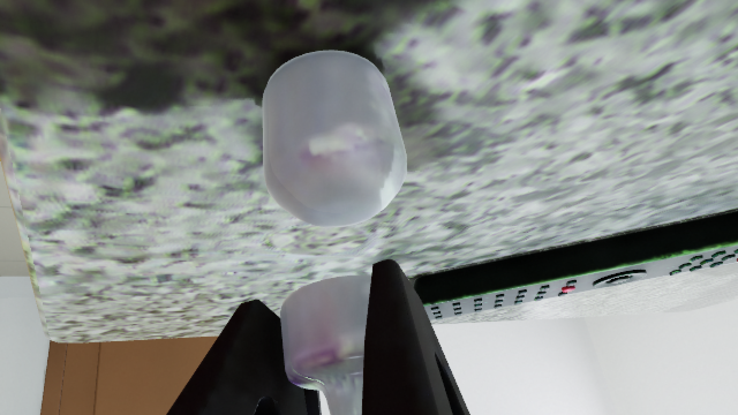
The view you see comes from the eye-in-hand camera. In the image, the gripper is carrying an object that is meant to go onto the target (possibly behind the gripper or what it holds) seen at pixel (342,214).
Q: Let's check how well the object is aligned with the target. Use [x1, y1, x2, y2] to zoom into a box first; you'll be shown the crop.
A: [220, 75, 560, 415]
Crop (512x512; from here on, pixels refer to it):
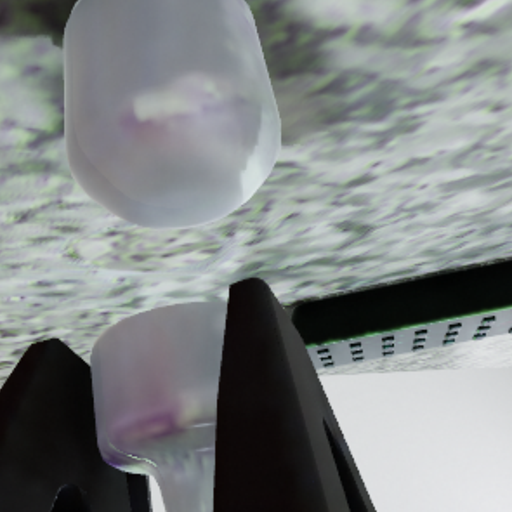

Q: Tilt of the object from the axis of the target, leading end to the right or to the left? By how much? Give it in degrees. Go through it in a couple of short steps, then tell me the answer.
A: Leading end at (184, 338)
10 mm back along its center line: (194, 420)
If it were straight, that would be at (195, 423)
The difference has a component of 0.1 px to the left
At about 8.7 px/mm, that's 0.1 / 8.7 = 0.0 mm
Its back end leans asin(0.0 / 10) = 0° that way
Answer: 0°

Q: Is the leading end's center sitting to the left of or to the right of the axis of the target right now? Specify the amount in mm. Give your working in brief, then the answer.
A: Leading end at (184, 338), target at (184, 209)
Gap along the axis ≈ 17.1 mm
Pushed straight on, it lands at (168, 211)
Its miss has a component of 15.8 px to the left
Scale that way ≈ 7.57 px/mm
Offset = 15.8 / 7.57 = 2.1 mm
Answer: 2.1 mm left

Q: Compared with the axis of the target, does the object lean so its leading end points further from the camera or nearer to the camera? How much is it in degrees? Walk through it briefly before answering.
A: If it were straight, the object would be seen about 76° from end-on
It's seen about 68° from end-on
Its back end leans 76 - 68 = 8° nearer to the camera, so its leading end points further from the camera
Answer: 8° further
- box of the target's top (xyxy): [119, 179, 247, 235]
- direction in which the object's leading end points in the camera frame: [-0.15, -0.83, 0.54]
